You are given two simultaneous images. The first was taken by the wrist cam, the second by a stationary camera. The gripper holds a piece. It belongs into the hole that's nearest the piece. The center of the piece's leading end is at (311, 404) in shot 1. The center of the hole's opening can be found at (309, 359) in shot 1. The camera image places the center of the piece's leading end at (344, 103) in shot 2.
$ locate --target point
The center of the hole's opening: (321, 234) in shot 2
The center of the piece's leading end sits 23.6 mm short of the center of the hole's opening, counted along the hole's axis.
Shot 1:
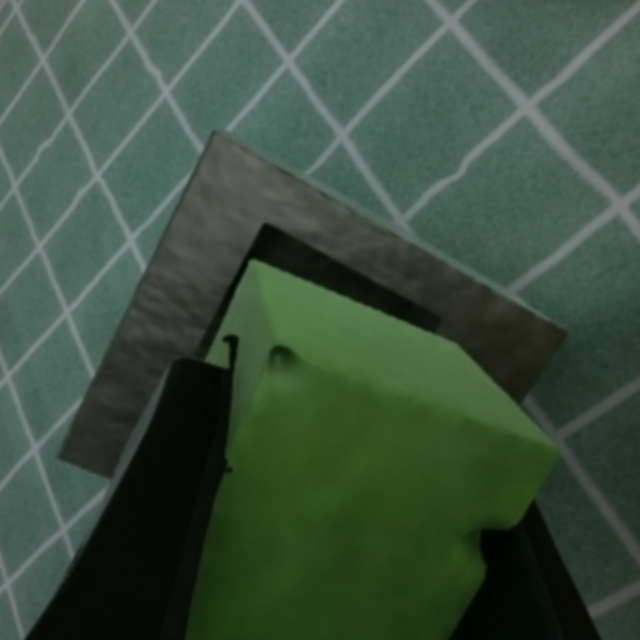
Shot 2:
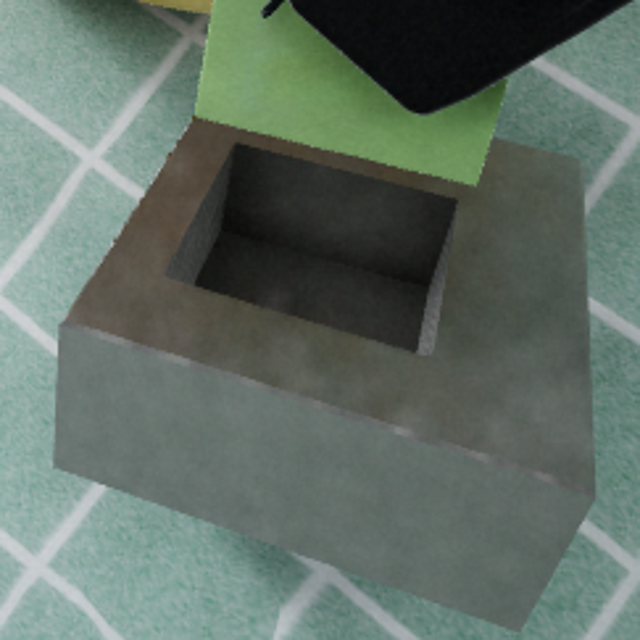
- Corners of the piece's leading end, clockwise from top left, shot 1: (249, 255), (459, 342), (360, 522), (155, 469)
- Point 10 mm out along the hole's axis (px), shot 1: (311, 380)
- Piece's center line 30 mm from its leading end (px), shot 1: (362, 535)
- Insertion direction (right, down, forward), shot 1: [-0.12, -0.32, 0.94]
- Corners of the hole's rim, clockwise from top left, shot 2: (235, 140), (458, 200), (433, 358), (161, 276)
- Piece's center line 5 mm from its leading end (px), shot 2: (353, 68)
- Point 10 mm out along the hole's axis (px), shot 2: (334, 180)
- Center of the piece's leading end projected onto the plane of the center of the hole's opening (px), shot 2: (313, 238)
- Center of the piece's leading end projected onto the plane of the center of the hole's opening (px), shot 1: (304, 352)
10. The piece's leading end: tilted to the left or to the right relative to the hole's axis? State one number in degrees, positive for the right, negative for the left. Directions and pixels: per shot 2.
0
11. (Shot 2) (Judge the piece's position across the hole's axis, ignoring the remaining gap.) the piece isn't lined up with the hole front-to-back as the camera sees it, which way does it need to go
back, away from the camera
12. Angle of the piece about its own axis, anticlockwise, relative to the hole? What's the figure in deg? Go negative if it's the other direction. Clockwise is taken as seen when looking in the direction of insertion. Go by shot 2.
4
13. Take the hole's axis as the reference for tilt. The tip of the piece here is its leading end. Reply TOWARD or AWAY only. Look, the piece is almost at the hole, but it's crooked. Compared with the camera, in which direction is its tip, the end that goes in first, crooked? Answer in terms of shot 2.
TOWARD
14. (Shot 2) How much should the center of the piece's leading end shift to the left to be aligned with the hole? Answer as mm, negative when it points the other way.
-1.1
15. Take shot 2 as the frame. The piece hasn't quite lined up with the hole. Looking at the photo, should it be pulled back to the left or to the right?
It should be pulled back to the right.
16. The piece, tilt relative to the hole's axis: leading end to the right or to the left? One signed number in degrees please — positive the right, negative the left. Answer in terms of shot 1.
-7
